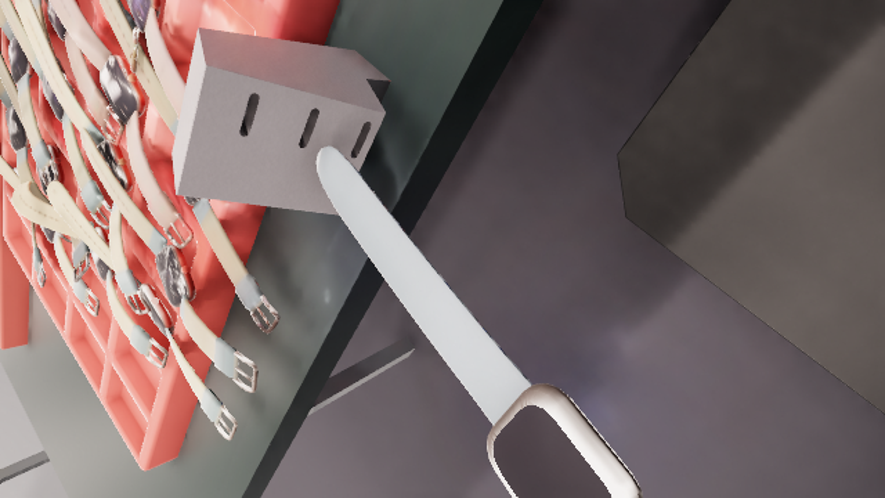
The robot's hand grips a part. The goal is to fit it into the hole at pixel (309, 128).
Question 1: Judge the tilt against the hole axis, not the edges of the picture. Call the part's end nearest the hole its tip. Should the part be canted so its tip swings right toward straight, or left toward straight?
Right
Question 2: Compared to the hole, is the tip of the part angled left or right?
Left.
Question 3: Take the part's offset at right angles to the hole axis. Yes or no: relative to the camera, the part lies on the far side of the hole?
Yes
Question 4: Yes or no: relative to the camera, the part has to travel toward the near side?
Yes
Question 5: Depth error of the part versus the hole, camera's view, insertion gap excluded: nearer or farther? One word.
farther
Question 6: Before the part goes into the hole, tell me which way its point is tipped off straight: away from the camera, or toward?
Toward
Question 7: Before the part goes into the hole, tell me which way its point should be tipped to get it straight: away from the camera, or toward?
Away
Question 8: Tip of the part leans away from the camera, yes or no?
No
